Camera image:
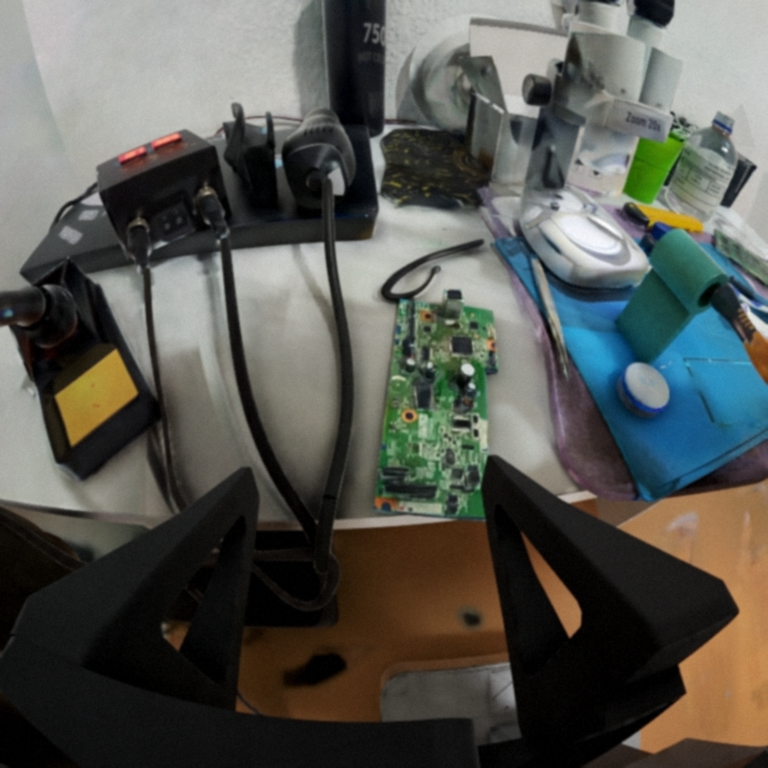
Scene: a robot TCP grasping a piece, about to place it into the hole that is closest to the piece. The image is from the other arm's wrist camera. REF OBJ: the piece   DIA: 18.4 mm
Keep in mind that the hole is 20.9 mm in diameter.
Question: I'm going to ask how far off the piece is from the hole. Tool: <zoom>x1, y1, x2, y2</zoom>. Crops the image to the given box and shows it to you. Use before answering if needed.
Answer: <zoom>608, 220, 768, 380</zoom>
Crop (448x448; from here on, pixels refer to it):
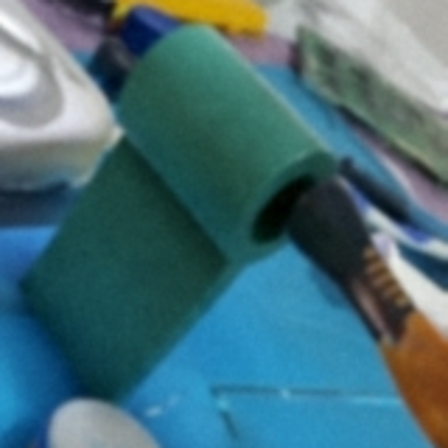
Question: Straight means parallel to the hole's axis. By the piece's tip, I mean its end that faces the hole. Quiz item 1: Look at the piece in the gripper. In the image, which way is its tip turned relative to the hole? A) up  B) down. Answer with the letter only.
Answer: A
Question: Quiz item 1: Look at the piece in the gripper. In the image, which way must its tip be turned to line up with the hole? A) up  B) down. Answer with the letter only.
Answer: B
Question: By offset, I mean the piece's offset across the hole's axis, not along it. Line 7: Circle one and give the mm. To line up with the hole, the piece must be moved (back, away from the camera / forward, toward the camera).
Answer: Back, away from the camera, 5.0 mm
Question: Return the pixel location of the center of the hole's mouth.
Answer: x=284, y=210
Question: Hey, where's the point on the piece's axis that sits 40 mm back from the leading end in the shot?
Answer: x=417, y=357
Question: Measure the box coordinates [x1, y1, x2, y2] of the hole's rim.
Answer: [250, 174, 318, 245]
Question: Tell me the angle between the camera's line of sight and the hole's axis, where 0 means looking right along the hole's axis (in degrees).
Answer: 68°
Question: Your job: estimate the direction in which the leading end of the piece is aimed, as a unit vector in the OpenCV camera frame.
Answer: [-0.17, -0.82, 0.54]
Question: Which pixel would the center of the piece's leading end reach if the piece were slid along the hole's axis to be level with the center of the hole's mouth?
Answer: x=295, y=186
